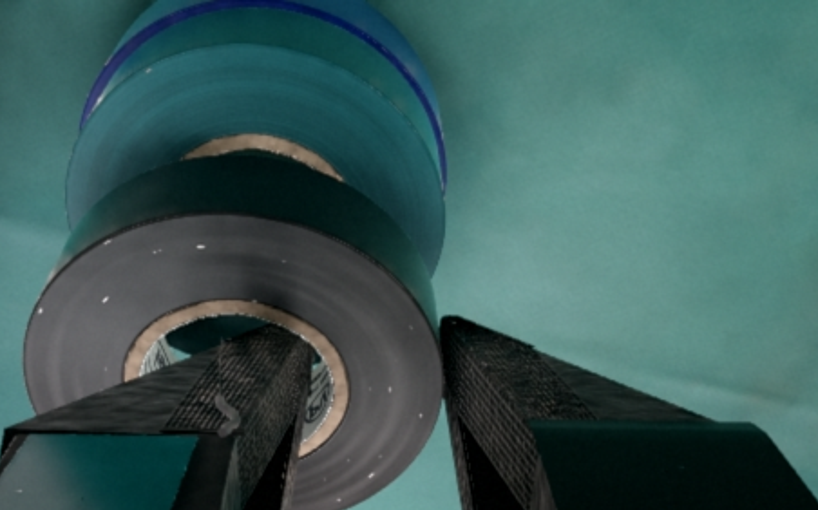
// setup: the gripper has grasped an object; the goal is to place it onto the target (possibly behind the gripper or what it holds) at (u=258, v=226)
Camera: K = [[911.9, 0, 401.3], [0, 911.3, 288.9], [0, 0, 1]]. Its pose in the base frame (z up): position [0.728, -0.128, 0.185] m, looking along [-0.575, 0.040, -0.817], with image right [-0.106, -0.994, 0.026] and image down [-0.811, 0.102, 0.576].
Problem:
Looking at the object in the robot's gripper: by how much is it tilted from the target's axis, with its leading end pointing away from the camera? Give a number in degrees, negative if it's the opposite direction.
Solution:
0.5
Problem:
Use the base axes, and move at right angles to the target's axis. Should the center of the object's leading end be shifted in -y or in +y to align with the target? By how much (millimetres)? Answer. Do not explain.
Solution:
-y, 3 mm
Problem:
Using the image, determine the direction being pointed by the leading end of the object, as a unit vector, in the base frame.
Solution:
[0.00, 0.01, -1.00]
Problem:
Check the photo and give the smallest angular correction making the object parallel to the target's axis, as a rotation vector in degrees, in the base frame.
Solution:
[-1, 0, 0]
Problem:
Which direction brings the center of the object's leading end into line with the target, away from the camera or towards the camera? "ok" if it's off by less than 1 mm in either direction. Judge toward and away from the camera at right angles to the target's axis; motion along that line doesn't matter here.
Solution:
Towards
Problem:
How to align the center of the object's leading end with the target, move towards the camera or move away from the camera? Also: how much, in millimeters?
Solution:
Towards, 14 mm
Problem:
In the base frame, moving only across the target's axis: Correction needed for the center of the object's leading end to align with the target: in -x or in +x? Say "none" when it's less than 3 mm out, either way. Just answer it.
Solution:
+x
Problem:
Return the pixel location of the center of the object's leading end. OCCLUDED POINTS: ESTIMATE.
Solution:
(248, 323)
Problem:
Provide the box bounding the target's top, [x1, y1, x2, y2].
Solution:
[63, 43, 447, 371]
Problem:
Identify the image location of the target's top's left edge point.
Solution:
(62, 188)
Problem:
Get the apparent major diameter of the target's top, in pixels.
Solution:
385 px
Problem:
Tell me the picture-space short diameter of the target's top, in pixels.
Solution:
325 px
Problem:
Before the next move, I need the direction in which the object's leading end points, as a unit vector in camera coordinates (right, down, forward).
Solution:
[-0.04, -0.57, 0.82]
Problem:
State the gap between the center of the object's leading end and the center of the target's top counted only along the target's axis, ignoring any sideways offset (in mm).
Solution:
11 mm
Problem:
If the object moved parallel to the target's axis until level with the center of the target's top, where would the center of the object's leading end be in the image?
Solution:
(254, 289)
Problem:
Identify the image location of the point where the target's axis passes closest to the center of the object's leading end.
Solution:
(251, 259)
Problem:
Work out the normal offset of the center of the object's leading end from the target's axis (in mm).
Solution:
14 mm
